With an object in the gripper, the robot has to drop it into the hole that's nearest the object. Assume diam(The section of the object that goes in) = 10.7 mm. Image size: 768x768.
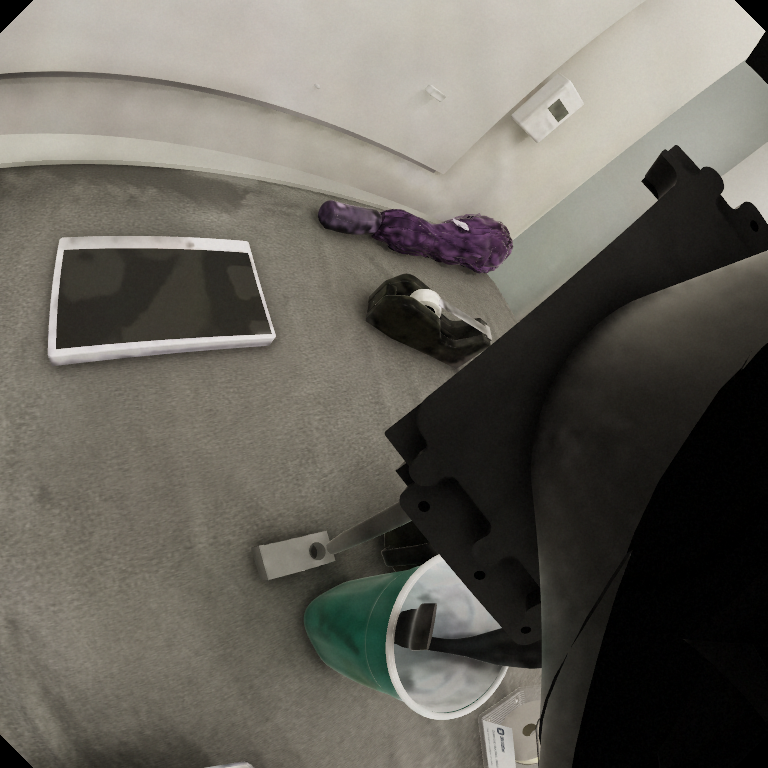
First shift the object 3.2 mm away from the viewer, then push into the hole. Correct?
Not yet. That move goes the wrong way. Swing the object's tail end 10.6° toward the bottom of the picture and 6.1° toward the viewer, pivoting on its leading end. Shift the object 3.2 mm toward the viewer. Then guide it straight in.
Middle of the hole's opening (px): (317, 551)
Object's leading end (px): (330, 548)
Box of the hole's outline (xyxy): [309, 542, 325, 560]
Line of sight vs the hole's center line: 26.3°
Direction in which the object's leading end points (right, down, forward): [-0.62, 0.58, 0.52]
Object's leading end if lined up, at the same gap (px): (326, 549)
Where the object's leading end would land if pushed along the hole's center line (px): (321, 549)
